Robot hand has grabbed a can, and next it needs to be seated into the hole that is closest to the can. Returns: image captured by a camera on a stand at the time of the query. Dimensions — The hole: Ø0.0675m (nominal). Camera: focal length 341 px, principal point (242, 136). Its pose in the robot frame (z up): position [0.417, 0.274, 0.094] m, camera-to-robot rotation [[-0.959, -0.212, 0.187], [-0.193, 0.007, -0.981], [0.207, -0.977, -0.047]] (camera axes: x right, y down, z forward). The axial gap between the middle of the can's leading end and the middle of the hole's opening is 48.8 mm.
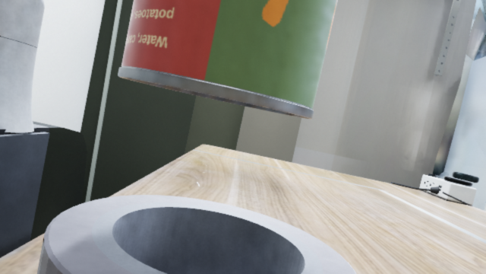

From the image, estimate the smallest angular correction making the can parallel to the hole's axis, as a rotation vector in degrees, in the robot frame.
[1, 1, 0]
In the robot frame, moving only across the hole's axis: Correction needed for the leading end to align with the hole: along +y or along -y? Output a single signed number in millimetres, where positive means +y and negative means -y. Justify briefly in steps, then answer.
Move right ≈ 7.9 mm, along [-0.97, -0.25, 0.00]
Move farther from the camera ≈ 1.0 mm, along [0.25, -0.97, 0.00]
y: 7.9 × -0.25 + 1.0 × -0.97 = -2.9 mm
Answer: -2.9
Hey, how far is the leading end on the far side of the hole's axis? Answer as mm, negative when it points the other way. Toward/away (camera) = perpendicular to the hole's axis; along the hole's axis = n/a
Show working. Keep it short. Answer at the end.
Leading end at (217, 98), hole at (211, 237)
Gap along the axis ≈ 48.8 mm
Pushed straight in, it lands at (189, 234)
Its miss has a component of 1.0 px closer to the camera
Scale that way ≈ 1.0 px/mm
Offset = 1.0 / 1.0 = 1.0 mm
Answer: -1.0
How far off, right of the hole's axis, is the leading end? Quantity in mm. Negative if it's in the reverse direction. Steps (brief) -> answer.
Leading end at (217, 98), hole at (211, 237)
Gap along the axis ≈ 48.8 mm
Pushed straight in, it lands at (189, 234)
Its miss has a component of 22.3 px left
Scale that way ≈ 2.81 px/mm
Offset = 22.3 / 2.81 = 7.9 mm
Answer: -7.9
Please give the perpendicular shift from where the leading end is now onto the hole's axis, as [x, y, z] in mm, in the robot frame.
[-7.4, -2.9, 0.0]
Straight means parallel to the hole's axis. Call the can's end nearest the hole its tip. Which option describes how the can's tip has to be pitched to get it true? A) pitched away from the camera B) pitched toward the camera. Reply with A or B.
B
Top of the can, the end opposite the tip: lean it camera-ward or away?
Away
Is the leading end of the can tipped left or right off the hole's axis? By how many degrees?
0°
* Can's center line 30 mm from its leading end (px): (235, 12)
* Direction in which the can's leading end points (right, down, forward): [-0.21, 0.97, 0.07]
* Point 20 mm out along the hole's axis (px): (222, 183)
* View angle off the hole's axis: 70°
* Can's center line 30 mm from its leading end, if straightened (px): (235, 12)
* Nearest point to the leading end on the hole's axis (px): (239, 103)
